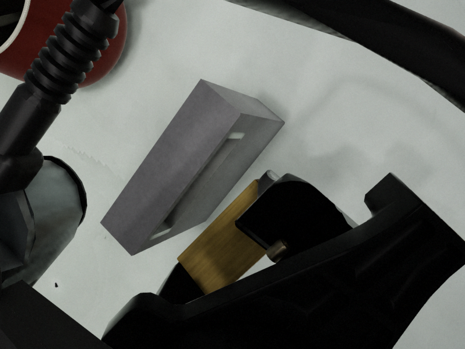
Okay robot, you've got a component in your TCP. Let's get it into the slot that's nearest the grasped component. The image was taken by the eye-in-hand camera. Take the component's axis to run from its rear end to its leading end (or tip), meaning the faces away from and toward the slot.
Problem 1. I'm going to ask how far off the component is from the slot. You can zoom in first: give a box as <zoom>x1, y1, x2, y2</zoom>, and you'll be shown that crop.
<zoom>90, 100, 310, 320</zoom>
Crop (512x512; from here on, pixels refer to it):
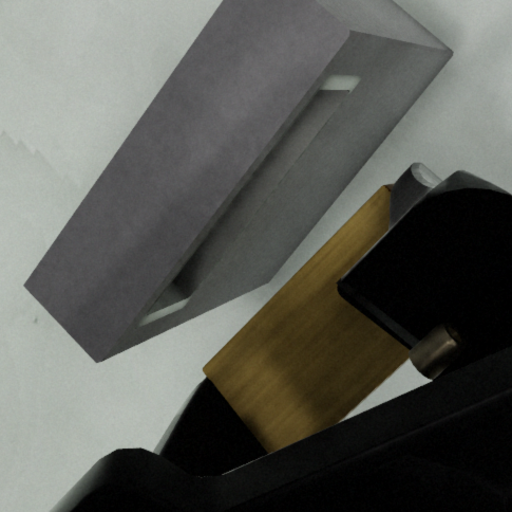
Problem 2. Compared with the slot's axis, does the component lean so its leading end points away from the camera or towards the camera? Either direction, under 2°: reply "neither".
neither
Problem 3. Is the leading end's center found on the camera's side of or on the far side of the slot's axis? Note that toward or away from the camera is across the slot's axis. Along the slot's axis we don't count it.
far side
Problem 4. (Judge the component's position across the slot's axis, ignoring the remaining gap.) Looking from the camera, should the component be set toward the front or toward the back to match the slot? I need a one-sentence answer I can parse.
It should be set toward the front.
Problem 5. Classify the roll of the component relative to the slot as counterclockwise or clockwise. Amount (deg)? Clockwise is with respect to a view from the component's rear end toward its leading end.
0°
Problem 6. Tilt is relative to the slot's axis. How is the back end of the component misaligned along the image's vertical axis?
Tilted down
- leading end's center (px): (301, 275)
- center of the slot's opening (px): (248, 203)
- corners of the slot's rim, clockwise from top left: (319, 89), (351, 90), (189, 297), (145, 316)
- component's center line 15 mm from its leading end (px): (348, 329)
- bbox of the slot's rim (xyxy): [145, 89, 351, 316]
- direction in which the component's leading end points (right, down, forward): [-0.65, -0.72, 0.22]
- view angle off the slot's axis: 75°
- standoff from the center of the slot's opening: 18 mm
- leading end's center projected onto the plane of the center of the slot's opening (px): (241, 218)
